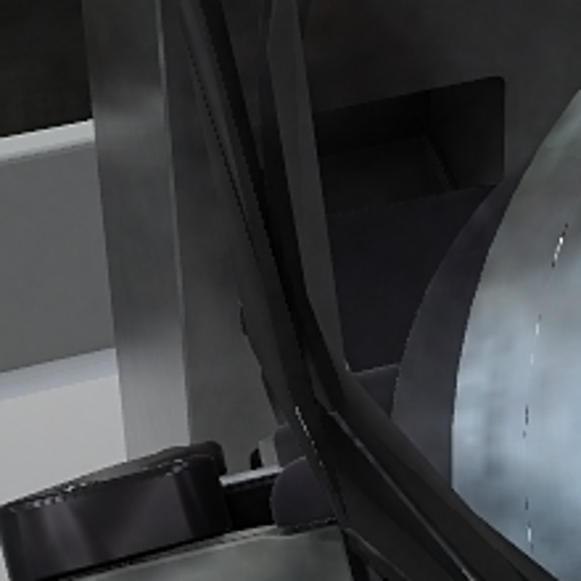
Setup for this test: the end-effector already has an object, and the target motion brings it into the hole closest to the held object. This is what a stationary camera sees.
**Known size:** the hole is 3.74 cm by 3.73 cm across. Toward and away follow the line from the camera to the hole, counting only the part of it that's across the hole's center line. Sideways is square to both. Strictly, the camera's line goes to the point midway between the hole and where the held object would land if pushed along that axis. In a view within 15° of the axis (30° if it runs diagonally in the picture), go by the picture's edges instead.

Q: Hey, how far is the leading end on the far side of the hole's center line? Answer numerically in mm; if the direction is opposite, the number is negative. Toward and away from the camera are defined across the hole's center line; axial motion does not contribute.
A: 7.1

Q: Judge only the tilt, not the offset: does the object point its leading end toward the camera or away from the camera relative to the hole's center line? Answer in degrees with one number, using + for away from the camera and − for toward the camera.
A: -10

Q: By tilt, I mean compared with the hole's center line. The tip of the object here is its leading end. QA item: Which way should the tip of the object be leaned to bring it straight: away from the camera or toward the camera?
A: The tip should be leaned 10° away from the camera.

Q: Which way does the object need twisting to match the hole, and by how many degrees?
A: Counterclockwise, 3°

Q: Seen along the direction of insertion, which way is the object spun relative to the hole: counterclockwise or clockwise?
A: It's spun clockwise.

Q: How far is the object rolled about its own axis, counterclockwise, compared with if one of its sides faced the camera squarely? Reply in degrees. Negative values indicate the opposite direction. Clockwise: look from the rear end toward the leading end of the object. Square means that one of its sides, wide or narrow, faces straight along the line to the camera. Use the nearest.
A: -19

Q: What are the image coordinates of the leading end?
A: (386, 278)

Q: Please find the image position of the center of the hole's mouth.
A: (370, 209)

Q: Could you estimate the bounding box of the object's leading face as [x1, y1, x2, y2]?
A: [258, 173, 520, 378]
